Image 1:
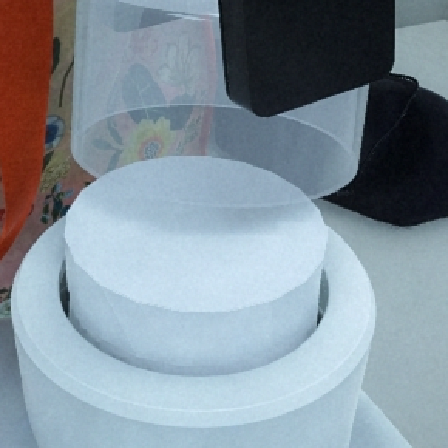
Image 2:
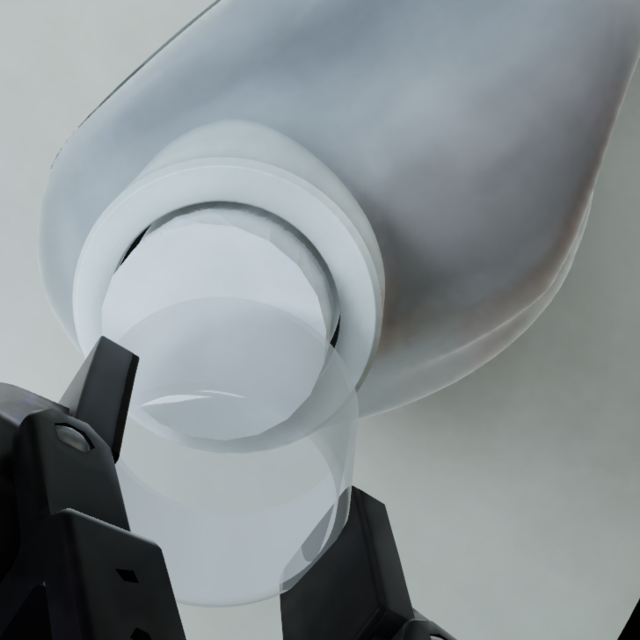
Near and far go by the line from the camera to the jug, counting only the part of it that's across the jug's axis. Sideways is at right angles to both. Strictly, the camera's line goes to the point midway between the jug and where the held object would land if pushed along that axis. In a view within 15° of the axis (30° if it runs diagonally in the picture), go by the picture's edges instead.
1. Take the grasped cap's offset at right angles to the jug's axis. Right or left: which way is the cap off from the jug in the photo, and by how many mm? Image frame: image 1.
Right, 2.2 mm
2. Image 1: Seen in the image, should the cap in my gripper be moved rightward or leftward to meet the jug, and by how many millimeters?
Leftward, 2.2 mm
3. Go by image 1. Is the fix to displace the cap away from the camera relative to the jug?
No
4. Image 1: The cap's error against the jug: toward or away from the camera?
Away
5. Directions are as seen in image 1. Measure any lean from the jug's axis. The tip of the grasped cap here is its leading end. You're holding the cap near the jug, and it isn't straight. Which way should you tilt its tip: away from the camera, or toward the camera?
away
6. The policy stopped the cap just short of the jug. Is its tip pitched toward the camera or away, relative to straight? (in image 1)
Its tip is pitched toward the camera.
